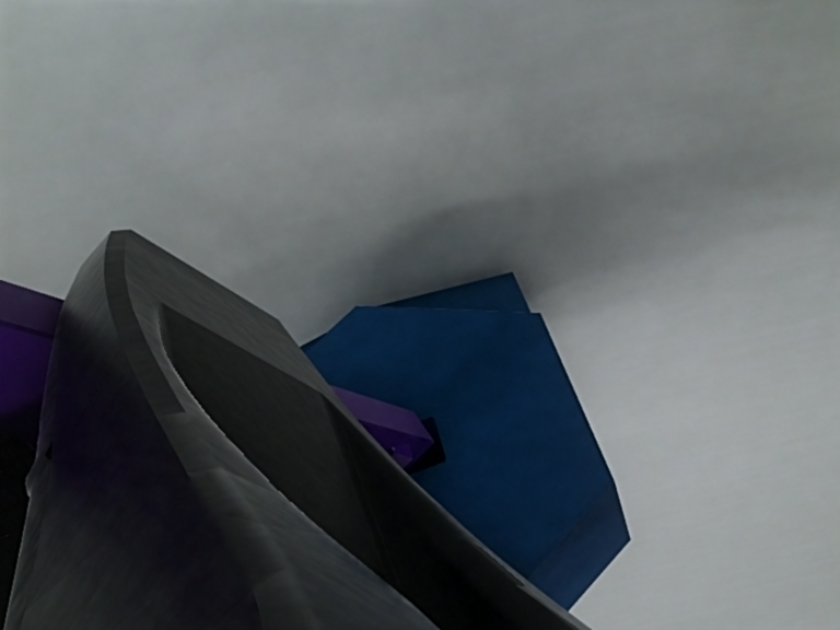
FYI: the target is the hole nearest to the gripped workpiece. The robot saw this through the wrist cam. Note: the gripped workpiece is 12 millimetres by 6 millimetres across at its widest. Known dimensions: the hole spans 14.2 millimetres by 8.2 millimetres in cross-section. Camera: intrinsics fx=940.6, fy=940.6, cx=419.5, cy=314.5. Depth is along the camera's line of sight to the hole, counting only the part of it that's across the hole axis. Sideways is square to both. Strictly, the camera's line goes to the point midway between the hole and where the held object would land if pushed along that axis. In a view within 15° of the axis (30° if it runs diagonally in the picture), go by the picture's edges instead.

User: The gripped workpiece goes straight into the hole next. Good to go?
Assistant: Not yet. Tilt the gripped workpiece's tail end 22.5° right and 12.3° farther from the camera, pivoting on its leading end. Roll it 14.1° clockwise, as seen from its tail end. Move the gripped workpiece 3 mm farther from the camera. Then push it straight in.
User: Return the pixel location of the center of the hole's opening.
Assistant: [393, 455]
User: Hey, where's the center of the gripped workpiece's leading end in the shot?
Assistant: [394, 455]
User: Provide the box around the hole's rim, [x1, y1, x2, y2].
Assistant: [343, 416, 446, 495]
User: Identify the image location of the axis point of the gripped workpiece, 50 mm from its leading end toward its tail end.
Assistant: [119, 390]
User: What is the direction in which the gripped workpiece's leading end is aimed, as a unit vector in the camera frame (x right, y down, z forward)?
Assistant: [0.50, 0.25, 0.83]
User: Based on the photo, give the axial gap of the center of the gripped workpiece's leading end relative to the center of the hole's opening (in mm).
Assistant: 4 mm
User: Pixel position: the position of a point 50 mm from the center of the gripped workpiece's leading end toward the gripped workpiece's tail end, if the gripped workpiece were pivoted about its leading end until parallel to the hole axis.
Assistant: [241, 199]
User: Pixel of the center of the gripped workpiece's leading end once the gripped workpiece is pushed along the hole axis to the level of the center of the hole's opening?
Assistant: [402, 468]
